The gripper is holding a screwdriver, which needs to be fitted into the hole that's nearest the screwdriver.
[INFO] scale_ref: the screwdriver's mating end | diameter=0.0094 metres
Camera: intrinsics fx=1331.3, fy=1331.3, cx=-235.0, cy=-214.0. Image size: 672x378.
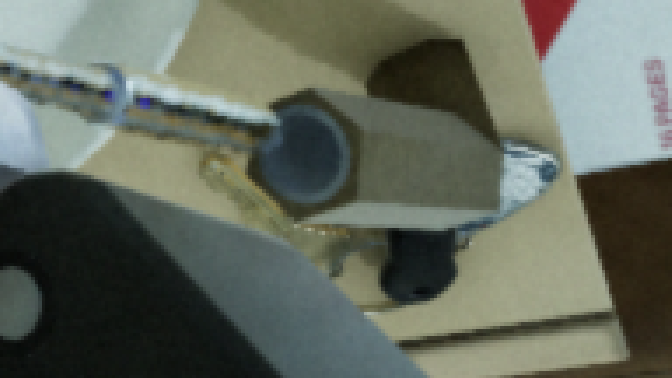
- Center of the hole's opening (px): [302, 153]
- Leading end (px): [281, 135]
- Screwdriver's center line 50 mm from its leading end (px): [129, 99]
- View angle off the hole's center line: 26 degrees
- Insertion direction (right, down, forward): [0.73, 0.23, 0.64]
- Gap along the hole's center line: 0.0003 m
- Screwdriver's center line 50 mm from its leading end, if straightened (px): [112, 112]
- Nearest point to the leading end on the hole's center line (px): [302, 153]
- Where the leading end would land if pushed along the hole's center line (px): [282, 135]
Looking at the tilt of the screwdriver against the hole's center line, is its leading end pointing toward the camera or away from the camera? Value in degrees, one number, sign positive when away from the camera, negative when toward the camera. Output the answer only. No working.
3
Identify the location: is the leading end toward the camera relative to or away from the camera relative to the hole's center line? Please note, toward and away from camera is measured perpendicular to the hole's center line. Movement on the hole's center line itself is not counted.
Away
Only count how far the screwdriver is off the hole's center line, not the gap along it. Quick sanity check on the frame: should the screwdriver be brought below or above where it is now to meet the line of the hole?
Below
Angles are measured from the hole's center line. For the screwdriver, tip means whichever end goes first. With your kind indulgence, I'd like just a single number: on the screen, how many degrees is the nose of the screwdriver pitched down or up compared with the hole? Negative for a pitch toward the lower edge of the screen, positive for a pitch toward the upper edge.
-2°
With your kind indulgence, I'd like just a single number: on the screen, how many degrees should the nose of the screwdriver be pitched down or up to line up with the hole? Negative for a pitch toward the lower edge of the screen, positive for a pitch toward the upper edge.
+2°
